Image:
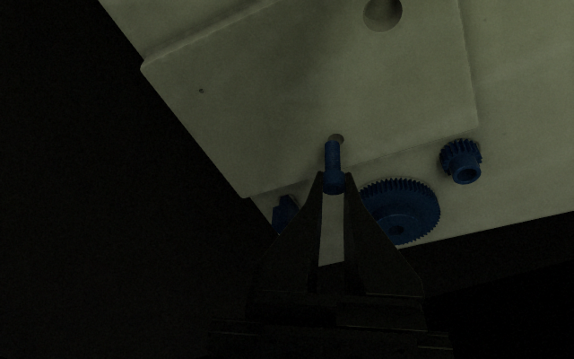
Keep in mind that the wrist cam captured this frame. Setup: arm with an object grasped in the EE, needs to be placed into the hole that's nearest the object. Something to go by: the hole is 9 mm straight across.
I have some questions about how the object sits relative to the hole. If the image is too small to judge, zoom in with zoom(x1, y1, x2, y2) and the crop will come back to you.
zoom(270, 80, 390, 200)
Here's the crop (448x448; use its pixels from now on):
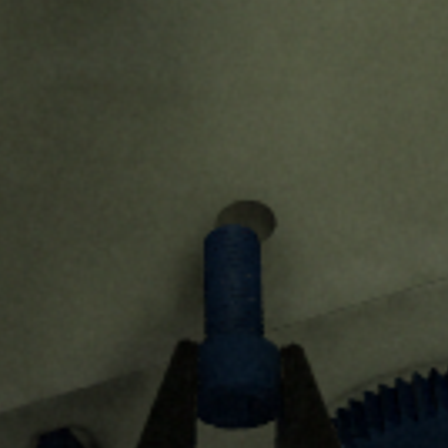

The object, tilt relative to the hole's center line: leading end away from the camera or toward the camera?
Toward

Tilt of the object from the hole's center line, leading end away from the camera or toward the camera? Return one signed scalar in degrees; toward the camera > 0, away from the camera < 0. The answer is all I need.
13

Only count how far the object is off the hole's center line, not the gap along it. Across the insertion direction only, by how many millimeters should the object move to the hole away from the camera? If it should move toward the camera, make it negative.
+5 mm

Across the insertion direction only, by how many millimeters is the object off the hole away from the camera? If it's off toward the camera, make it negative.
-5 mm
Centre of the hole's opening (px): [245, 224]
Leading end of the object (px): [232, 242]
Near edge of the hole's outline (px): [244, 201]
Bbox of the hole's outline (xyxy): [216, 201, 275, 247]
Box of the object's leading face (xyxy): [204, 224, 260, 258]
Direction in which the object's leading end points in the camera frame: [0.03, -0.85, 0.53]
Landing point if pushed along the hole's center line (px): [229, 199]
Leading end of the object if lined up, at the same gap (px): [248, 267]
